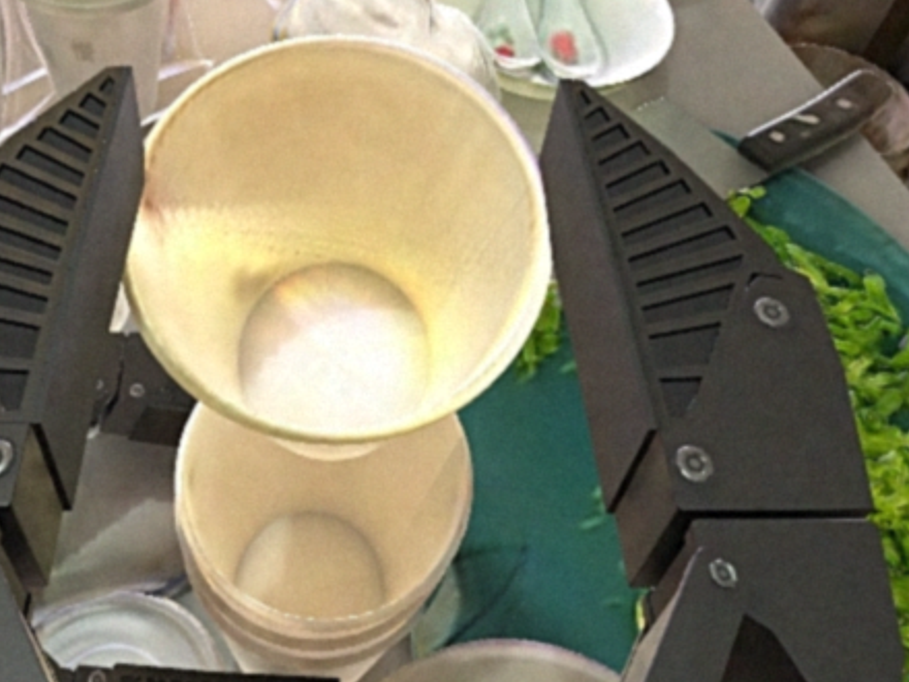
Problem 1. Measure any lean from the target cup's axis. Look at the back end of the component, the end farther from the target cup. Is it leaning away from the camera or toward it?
Toward it

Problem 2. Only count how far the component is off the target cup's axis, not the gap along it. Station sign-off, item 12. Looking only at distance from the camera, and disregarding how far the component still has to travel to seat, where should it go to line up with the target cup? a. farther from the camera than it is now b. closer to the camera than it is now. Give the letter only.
b

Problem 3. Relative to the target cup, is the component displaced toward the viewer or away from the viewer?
Away from the viewer

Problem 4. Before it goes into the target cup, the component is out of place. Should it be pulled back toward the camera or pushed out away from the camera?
Pulled back

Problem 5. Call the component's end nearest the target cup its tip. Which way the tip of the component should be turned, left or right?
It should be turned to the left.

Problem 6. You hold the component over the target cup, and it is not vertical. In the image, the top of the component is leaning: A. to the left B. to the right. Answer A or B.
A
